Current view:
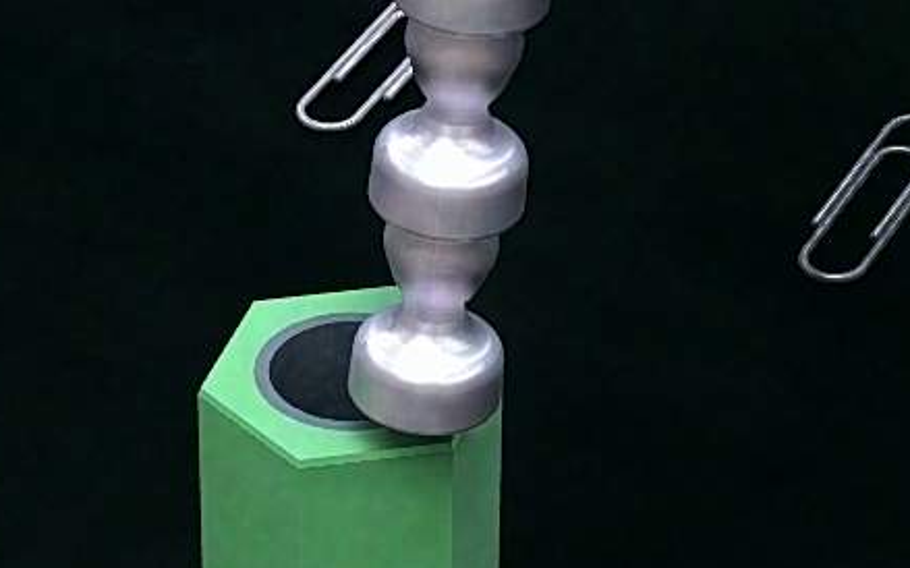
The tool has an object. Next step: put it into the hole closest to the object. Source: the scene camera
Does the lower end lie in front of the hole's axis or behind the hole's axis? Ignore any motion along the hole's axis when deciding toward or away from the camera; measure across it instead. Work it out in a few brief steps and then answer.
Lower end at (423,395), hole at (351,370)
Gap along the axis ≈ 2.5 mm
Pushed straight in, it lands at (423,424)
Its miss has a component of 53.3 px toward the viewer
Scale that way ≈ 8.67 px/mm
Offset = 53.3 / 8.67 = 6.1 mm
Answer: in front
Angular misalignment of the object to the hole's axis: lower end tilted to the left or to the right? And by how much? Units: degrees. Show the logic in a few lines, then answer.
Lower end at (423,395)
20 mm back along its center line: (451,150)
If it were straight, that would be at (425,161)
The difference has a component of 26.1 px to the right
At about 14.8 px/mm, that's 26.1 / 14.8 = 1.8 mm
Its upper end leans asin(1.8 / 20) = 5° that way, so its lower end points to the left
Answer: 5 degrees left
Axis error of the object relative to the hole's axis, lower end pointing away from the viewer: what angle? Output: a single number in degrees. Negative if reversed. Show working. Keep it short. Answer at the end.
If it were straight, the object would be seen about 52° from end-on
It's seen about 57° from end-on
Its upper end leans 57 - 52 = 5° away from the viewer, so its lower end points toward the viewer
Answer: -5
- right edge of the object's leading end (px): (500,401)
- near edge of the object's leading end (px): (424,438)
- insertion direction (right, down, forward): [0.00, 0.77, 0.64]
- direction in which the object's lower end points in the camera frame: [-0.09, 0.81, 0.58]
